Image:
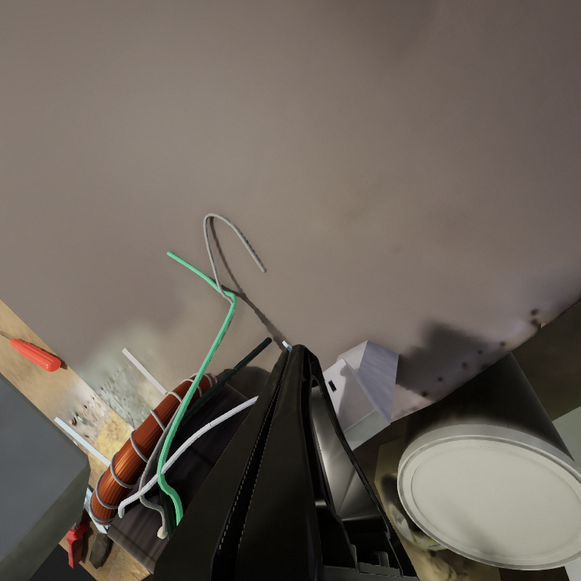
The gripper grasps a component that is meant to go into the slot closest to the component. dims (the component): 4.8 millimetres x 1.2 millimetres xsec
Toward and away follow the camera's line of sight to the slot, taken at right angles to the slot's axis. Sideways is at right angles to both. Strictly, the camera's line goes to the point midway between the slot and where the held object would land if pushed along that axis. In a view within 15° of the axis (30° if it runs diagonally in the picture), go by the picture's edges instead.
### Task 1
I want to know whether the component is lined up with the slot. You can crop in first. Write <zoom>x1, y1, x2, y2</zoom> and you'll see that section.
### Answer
<zoom>280, 340, 380, 440</zoom>
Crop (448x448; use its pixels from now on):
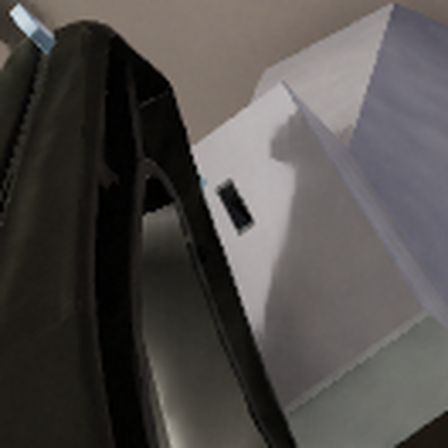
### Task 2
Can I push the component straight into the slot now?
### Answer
No. Roll the component 11° clockwise, as seen from its back end. Then push it straight in.
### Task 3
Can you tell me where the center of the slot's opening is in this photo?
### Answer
(235, 206)
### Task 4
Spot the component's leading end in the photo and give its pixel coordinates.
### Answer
(193, 173)
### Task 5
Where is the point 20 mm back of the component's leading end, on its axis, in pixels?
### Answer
(90, 79)
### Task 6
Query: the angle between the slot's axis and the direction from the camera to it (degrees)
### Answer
37
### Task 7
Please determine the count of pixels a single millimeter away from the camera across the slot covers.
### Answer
7.9
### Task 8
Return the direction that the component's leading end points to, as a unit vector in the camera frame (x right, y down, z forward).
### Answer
[0.54, 0.60, 0.59]
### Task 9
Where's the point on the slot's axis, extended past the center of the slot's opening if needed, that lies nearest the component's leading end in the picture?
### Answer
(193, 169)
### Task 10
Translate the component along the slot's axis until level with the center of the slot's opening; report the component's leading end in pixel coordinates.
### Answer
(234, 210)
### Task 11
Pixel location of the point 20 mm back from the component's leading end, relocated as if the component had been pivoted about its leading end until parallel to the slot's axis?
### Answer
(88, 80)
